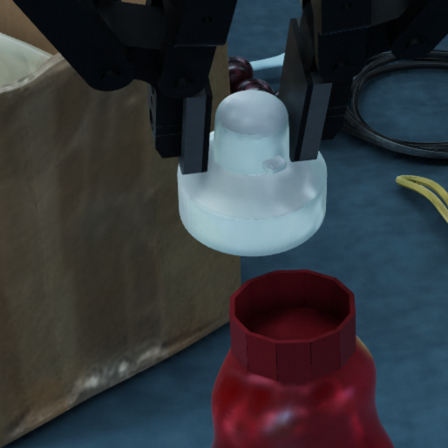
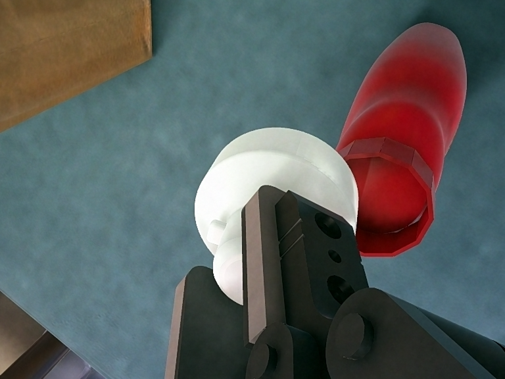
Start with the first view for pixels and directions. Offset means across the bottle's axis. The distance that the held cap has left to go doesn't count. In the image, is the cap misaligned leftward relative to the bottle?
Yes
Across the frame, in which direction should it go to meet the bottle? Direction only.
right
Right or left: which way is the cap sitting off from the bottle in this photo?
left
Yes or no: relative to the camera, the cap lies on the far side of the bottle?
Yes
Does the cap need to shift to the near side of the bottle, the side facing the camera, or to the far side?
near
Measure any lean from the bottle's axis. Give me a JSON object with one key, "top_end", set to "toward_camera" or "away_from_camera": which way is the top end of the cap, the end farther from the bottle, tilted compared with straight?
{"top_end": "toward_camera"}
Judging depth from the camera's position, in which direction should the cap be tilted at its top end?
Away from the camera's position
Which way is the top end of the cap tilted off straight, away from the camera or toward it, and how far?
Toward the camera, 8.1 degrees
